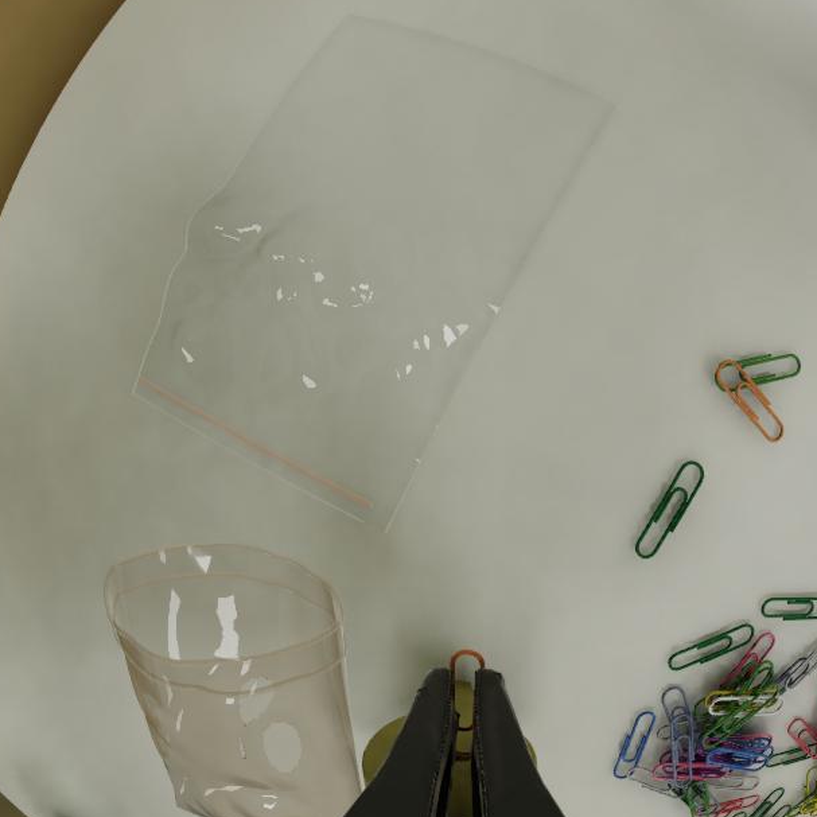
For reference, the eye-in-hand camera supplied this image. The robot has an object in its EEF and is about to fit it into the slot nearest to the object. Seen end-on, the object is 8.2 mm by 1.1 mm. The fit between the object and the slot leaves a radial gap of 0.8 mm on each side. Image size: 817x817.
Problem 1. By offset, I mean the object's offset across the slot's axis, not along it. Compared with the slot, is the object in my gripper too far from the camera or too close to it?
It's too close to the camera.
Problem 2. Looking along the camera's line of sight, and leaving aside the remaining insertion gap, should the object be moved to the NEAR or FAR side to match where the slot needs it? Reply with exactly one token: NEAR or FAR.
FAR
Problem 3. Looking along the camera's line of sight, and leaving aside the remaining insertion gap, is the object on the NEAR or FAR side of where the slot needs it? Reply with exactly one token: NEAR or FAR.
NEAR
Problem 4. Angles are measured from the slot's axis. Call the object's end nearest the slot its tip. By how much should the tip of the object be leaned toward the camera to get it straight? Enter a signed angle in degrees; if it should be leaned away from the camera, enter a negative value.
6°
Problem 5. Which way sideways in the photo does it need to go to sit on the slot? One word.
left
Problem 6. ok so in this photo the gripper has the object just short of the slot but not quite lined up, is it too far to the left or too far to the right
too far to the right
